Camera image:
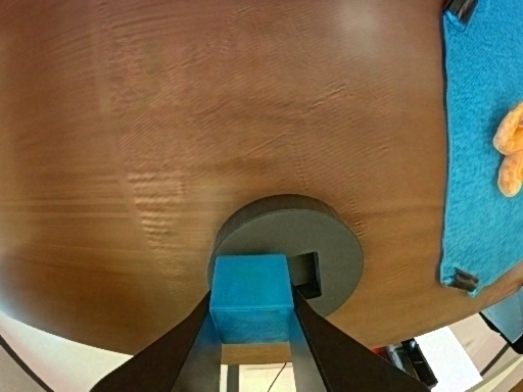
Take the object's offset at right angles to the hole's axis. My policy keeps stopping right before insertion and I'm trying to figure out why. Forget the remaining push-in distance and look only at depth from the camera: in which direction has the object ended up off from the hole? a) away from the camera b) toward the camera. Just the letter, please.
b

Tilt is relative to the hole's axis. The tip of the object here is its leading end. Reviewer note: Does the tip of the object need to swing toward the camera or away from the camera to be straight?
The tip needs to swing 7° away from the camera.

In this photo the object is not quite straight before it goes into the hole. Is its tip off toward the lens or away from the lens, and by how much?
Toward the lens, 7°

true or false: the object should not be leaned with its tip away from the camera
false

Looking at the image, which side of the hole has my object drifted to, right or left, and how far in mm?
Left, 17.2 mm

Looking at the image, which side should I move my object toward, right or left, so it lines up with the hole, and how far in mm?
Right, 17.2 mm

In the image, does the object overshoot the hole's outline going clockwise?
Yes.
